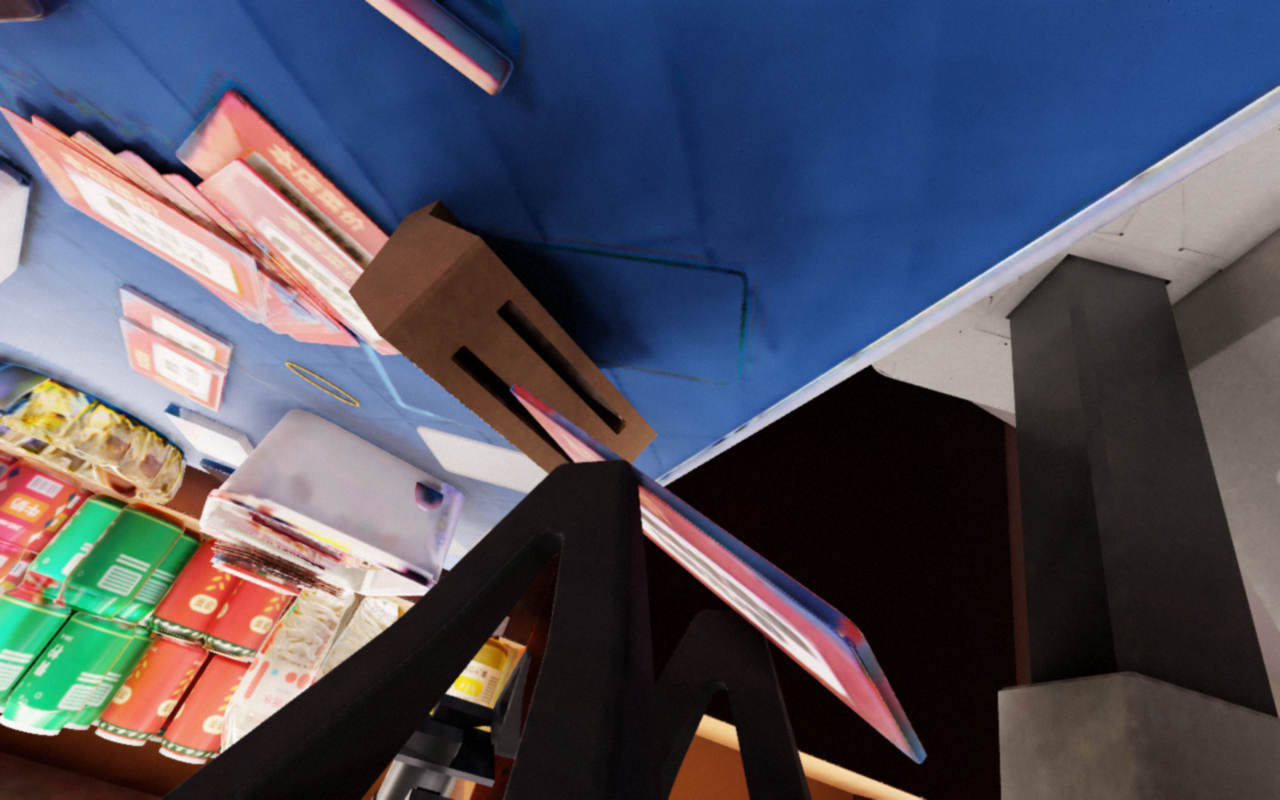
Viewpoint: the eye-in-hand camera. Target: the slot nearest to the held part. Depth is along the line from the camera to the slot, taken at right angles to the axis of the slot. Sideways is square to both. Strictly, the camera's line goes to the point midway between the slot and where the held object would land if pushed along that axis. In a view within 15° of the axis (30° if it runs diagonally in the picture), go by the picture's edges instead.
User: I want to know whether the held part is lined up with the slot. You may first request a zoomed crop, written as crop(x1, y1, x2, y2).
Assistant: crop(290, 80, 1010, 800)
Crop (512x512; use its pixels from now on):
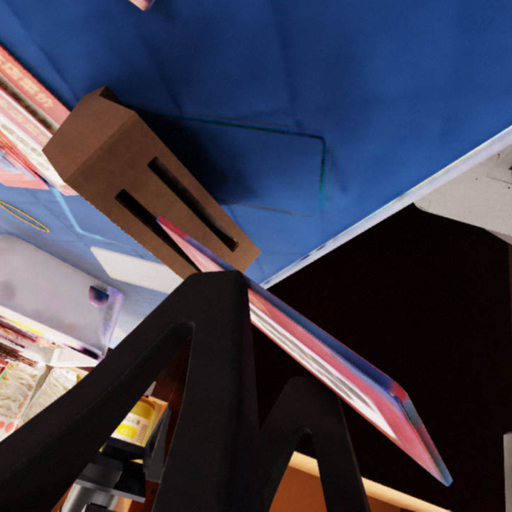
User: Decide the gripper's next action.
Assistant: Tilt the held part's rear end 3° toward the bottom of the picture, pivoting on its leading end. Turn it 5° counterclockwise, as seen from its rear end. Then slide it straight in.
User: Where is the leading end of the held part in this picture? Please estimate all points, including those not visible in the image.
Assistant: (202, 267)
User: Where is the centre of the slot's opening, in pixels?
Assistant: (170, 239)
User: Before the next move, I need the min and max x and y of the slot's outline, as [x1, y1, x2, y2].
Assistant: [113, 188, 215, 280]
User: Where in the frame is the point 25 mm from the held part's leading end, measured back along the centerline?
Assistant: (242, 299)
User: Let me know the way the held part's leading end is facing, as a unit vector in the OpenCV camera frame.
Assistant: [-0.58, -0.32, 0.75]
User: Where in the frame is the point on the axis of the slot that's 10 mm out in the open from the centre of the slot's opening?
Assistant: (180, 249)
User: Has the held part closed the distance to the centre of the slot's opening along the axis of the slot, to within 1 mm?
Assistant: No
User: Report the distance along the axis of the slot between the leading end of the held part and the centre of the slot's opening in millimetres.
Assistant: 28.2 mm
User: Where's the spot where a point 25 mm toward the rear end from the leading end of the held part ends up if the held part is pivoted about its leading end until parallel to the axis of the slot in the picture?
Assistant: (239, 303)
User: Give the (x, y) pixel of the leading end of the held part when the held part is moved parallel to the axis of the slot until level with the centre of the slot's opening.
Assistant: (171, 237)
